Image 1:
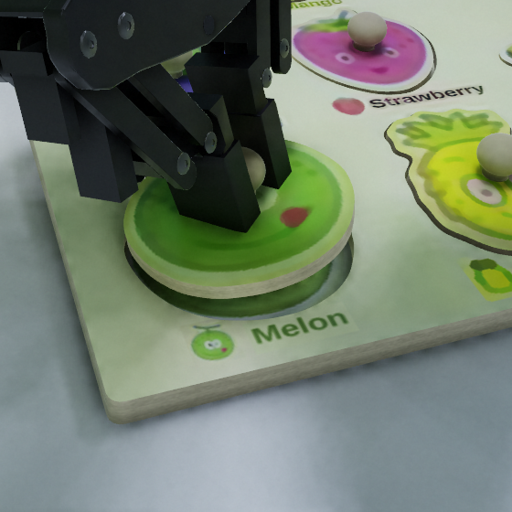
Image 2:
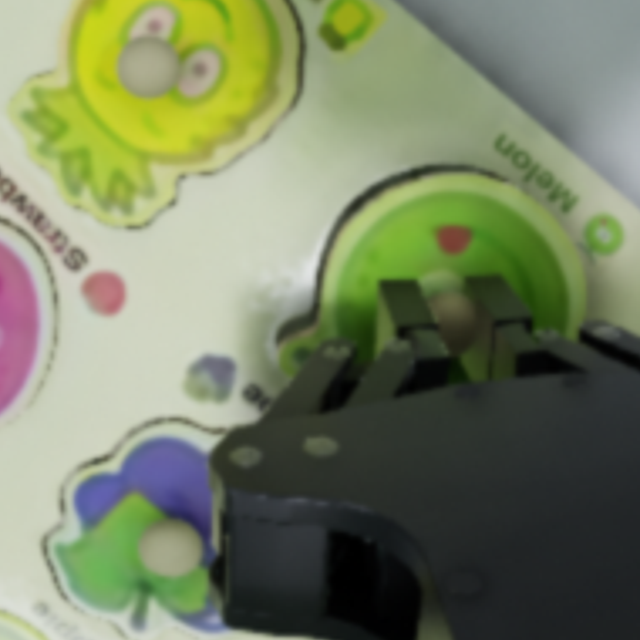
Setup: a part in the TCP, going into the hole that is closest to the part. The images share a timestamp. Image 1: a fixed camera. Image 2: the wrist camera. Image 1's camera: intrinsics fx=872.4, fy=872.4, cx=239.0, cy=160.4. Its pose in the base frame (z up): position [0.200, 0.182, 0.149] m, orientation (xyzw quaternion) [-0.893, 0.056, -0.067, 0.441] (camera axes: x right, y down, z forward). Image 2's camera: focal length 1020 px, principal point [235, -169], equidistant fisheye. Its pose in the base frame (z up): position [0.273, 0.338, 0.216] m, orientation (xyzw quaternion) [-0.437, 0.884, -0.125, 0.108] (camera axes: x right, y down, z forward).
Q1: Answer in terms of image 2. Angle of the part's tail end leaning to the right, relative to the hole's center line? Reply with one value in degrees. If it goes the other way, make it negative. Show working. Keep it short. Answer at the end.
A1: Leading end at [432, 327]
10 mm back along its center line: [443, 342]
If it were straight, that would be at [438, 336]
The difference has a component of 5.8 px to the right
At about 5.37 px/mm, that's 5.8 / 5.37 = 1.1 mm
Its tail end leans asin(1.1 / 10) = 6° that way, so its leading end points to the left
=> +6
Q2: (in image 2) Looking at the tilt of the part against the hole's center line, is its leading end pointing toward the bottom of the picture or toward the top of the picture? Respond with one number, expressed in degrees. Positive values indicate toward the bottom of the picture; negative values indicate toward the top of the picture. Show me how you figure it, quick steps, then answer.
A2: Leading end at [432, 327]
10 mm back along its center line: [443, 342]
If it were straight, that would be at [438, 336]
The difference has a component of 6.8 px toward the bottom of the picture
At about 5.13 px/mm, that's 6.8 / 5.13 = 1.3 mm
Its tail end leans asin(1.3 / 10) = 7° that way, so its leading end points toward the top of the picture
=> -7
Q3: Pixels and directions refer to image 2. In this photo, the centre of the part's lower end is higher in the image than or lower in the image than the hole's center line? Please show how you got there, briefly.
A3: Leading end at [432, 327], hole at [429, 319]
Gap along the axis ≈ 6.6 mm
Pushed straight in, it lands at [428, 322]
Its miss has a component of 3.7 px toward the bottom of the picture
Scale that way ≈ 4.76 px/mm
Offset = 3.7 / 4.76 = 0.8 mm
=> lower
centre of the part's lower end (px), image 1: [229, 201]
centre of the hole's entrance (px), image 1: [230, 222]
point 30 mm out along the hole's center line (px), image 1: [239, 122]
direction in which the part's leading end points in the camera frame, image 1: [0.10, 0.77, 0.63]
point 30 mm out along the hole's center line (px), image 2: [446, 344]
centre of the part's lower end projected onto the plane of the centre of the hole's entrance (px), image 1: [227, 221]
